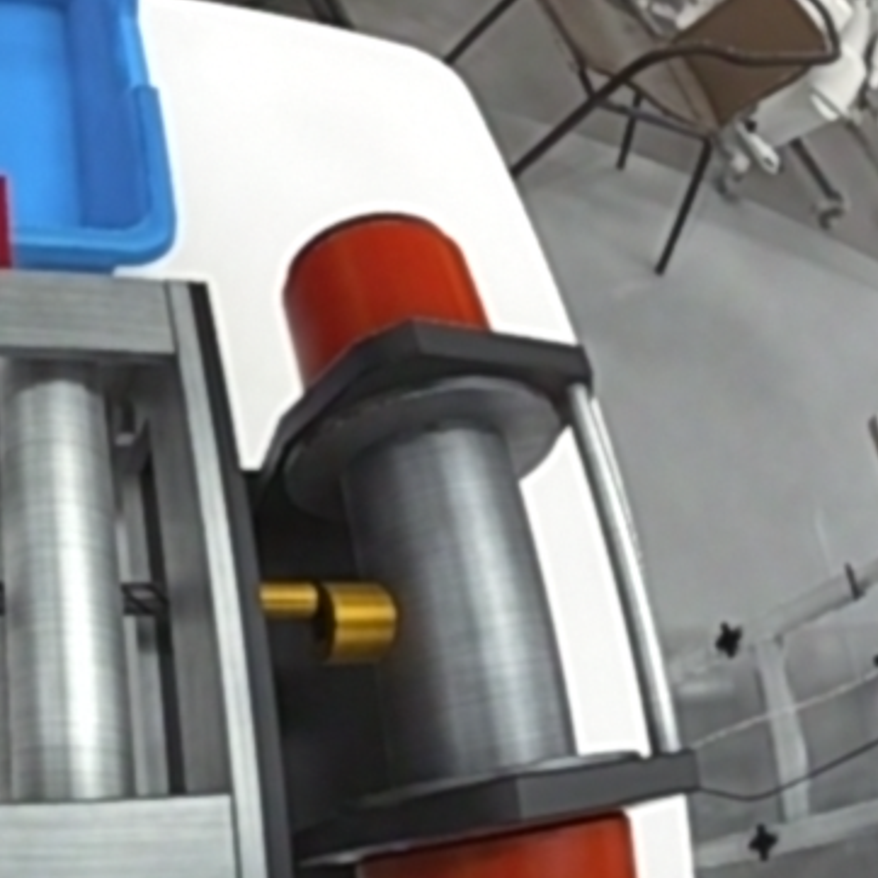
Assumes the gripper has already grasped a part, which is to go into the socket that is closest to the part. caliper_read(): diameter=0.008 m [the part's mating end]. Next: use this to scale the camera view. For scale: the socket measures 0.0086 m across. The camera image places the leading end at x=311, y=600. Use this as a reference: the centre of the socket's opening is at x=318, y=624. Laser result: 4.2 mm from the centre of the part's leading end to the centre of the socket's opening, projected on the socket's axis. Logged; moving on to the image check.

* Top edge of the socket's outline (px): x=318, y=605
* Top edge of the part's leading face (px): x=311, y=584
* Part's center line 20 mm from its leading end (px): x=235, y=600
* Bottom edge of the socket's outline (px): x=318, y=642
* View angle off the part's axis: 65°
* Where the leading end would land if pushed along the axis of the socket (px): x=326, y=600

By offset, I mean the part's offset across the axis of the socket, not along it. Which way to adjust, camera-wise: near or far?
Far.

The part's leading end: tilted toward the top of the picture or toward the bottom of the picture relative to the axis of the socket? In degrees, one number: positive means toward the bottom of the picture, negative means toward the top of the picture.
0
